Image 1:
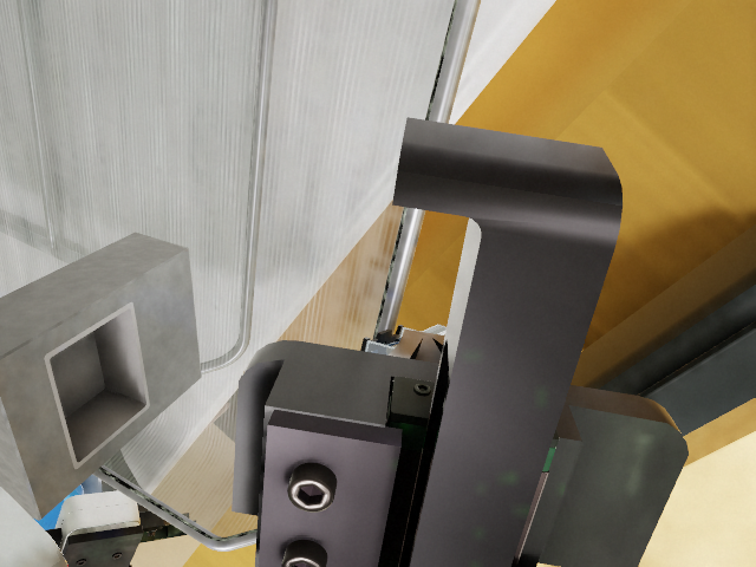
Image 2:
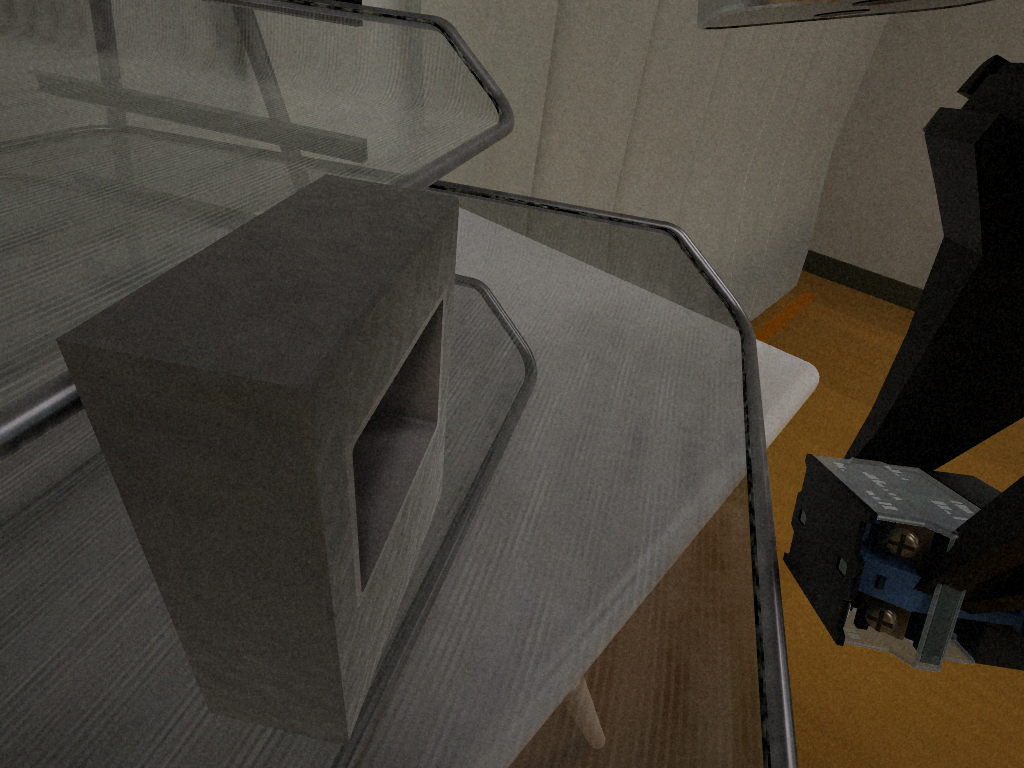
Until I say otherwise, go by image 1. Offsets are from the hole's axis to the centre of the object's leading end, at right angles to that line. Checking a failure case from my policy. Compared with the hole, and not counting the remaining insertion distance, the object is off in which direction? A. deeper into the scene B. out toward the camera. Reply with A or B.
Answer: A
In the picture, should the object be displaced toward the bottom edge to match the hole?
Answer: Yes
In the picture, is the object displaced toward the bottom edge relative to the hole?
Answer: No
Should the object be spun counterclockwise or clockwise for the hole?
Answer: Counterclockwise
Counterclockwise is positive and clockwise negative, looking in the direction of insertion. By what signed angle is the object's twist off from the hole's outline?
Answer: -21°
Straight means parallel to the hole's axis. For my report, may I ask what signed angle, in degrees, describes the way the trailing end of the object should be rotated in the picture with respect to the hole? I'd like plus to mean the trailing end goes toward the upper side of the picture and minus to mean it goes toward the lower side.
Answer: +3°
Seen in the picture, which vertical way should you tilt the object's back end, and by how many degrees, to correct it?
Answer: Up, 3°
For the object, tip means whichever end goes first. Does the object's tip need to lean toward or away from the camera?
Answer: It needs to lean toward the camera.
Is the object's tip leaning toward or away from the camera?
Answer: It's leaning away from the camera.
